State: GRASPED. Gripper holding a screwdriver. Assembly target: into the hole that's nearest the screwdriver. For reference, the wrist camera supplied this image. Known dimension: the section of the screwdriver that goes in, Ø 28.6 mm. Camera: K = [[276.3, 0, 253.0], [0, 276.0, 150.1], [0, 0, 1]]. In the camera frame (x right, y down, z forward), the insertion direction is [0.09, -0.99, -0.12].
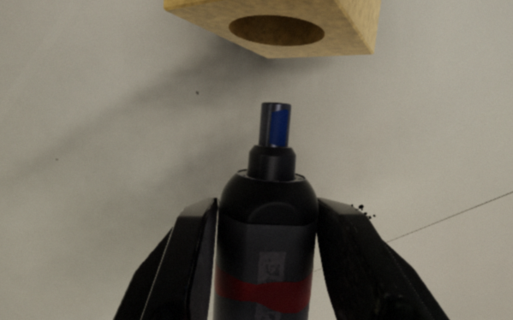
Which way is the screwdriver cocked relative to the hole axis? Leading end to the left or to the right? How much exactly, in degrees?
Left, 1 deg
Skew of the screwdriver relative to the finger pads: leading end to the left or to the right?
Right
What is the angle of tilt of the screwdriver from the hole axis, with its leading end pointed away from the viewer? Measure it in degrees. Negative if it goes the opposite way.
0
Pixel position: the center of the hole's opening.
[276, 33]
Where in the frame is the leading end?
[276, 103]
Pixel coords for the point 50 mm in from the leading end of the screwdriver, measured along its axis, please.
[264, 243]
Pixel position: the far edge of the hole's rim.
[275, 45]
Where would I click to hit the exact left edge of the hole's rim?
[229, 29]
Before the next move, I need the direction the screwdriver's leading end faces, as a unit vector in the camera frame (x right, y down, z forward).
[0.07, -0.99, -0.12]
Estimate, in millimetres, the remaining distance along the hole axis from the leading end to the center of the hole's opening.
22.1 mm
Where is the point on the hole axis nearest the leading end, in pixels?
[269, 102]
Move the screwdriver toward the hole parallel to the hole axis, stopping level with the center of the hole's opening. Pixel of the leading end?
[283, 35]
